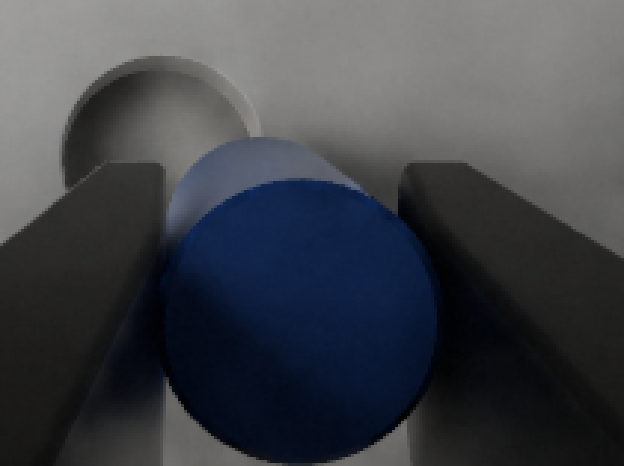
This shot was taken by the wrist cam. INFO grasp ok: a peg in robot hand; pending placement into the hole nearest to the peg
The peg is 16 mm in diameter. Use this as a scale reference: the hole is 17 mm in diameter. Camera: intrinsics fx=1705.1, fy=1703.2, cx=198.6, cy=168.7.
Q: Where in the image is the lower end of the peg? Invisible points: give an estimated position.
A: [261, 231]
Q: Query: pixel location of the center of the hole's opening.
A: [163, 155]
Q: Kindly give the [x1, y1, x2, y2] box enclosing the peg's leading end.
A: [165, 136, 356, 325]
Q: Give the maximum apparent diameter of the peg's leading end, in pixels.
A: 191 px
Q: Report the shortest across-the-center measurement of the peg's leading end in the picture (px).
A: 188 px
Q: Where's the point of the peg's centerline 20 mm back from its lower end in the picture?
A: [273, 260]
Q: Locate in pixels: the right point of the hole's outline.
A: [263, 156]
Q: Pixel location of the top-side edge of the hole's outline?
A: [163, 56]
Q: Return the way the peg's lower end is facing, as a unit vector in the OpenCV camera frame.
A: [-0.01, -0.07, 1.00]
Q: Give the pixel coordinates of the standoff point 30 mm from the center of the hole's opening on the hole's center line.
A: [186, 111]
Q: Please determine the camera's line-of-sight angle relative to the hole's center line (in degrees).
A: 7°
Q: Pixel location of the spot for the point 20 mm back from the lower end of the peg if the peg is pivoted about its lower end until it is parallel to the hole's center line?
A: [291, 215]
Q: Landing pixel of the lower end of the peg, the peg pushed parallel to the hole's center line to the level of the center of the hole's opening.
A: [256, 233]
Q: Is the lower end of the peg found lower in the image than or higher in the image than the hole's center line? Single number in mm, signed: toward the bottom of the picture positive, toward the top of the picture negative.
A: 6.7
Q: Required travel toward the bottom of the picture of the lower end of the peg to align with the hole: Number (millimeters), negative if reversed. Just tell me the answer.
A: -6.7
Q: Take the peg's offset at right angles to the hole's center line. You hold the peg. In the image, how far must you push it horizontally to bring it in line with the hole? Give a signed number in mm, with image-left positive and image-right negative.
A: +8.0 mm
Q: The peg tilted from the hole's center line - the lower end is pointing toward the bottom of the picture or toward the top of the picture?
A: up
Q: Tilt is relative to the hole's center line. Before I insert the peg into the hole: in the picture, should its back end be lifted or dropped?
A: Lifted
